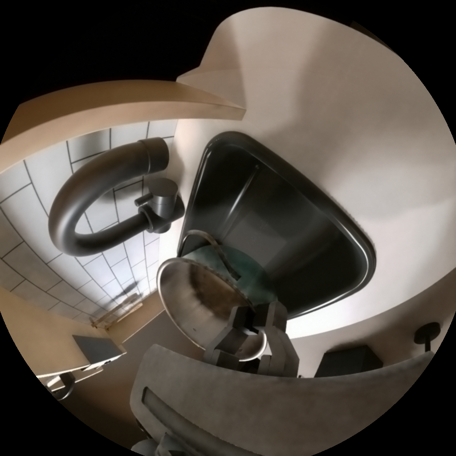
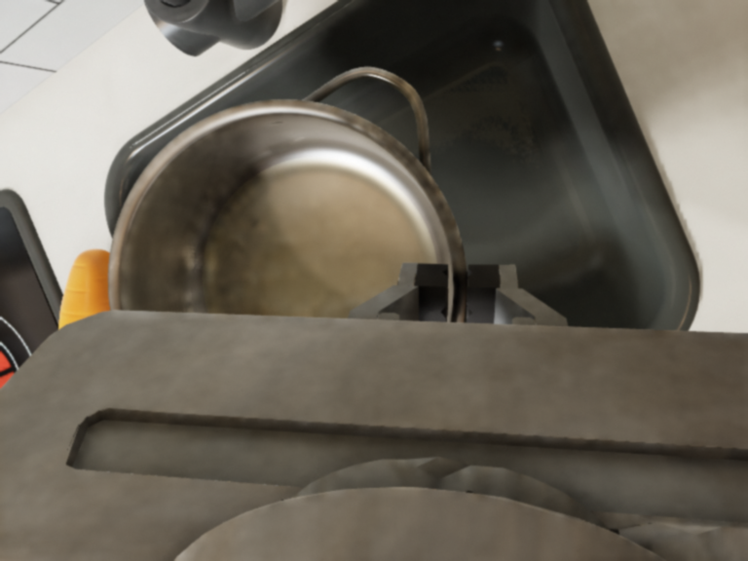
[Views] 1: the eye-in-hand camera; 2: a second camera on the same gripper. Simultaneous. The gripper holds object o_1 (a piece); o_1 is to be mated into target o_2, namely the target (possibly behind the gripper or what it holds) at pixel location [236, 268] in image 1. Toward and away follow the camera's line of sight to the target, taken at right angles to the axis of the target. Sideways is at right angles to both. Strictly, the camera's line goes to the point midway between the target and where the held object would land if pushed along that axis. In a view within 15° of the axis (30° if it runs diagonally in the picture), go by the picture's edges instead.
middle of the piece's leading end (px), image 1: (230, 288)
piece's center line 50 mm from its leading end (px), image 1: (202, 317)
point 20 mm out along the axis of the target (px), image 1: (225, 279)
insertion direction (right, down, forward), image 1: [0.60, -0.44, 0.66]
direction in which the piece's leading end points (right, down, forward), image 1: [0.51, -0.27, 0.82]
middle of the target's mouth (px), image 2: (345, 239)
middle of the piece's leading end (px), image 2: (318, 278)
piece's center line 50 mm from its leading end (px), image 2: (280, 288)
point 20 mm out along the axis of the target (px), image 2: (324, 245)
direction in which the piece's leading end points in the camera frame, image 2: [0.15, -0.07, 0.99]
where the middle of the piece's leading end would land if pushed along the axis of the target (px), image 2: (337, 271)
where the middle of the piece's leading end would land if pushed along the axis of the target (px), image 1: (240, 278)
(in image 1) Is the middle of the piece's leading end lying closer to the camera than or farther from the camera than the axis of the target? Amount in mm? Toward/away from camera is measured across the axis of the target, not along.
farther, 9.8 mm
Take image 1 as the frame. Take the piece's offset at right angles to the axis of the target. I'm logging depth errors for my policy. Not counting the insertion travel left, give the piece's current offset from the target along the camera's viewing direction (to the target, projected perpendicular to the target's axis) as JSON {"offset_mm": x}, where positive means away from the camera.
{"offset_mm": 9.8}
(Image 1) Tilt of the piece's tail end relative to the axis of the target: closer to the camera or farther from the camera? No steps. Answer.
closer
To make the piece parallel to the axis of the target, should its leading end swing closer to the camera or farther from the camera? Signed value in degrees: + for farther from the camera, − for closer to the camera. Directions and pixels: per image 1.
-14
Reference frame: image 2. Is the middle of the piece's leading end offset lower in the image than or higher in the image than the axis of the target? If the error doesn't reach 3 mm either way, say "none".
lower
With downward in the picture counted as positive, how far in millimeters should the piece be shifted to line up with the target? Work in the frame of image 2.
-12.2 mm
